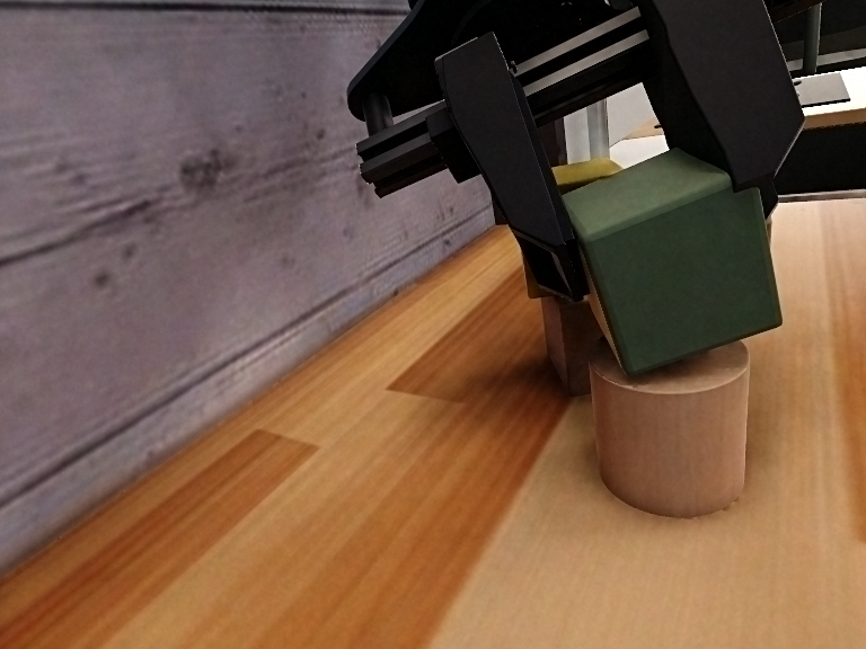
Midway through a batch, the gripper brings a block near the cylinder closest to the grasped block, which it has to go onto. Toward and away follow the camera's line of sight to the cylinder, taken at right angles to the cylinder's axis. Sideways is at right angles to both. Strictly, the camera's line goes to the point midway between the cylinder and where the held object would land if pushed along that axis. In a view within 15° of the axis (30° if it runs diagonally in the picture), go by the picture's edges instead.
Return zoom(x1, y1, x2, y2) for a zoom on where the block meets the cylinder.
zoom(466, 50, 866, 450)
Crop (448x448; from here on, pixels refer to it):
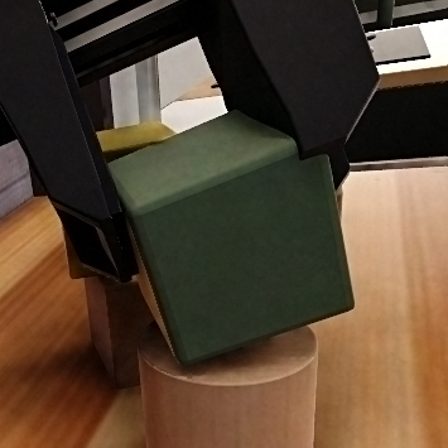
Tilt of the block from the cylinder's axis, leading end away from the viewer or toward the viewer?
Away
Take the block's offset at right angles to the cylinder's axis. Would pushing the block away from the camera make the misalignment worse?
Yes
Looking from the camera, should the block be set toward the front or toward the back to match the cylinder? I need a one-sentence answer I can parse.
It should be set toward the front.
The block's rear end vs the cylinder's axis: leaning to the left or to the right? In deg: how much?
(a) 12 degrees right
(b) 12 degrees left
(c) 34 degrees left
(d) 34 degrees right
b
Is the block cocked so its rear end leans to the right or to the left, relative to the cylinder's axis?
Left
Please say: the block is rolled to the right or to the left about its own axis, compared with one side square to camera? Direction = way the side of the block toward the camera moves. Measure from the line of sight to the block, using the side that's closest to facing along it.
Right
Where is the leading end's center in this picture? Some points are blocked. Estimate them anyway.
[233, 300]
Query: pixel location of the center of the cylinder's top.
[222, 338]
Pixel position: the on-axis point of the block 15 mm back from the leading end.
[212, 224]
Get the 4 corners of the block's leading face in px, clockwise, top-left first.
[141, 293], [278, 244], [361, 309], [180, 368]
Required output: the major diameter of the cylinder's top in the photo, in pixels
182
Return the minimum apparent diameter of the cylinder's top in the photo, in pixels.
81
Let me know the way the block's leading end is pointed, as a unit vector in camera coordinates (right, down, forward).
[0.41, 0.83, 0.38]
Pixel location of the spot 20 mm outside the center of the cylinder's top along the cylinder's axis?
[219, 228]
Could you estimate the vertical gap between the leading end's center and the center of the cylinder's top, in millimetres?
5
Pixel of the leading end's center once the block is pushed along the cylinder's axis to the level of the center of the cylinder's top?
[234, 328]
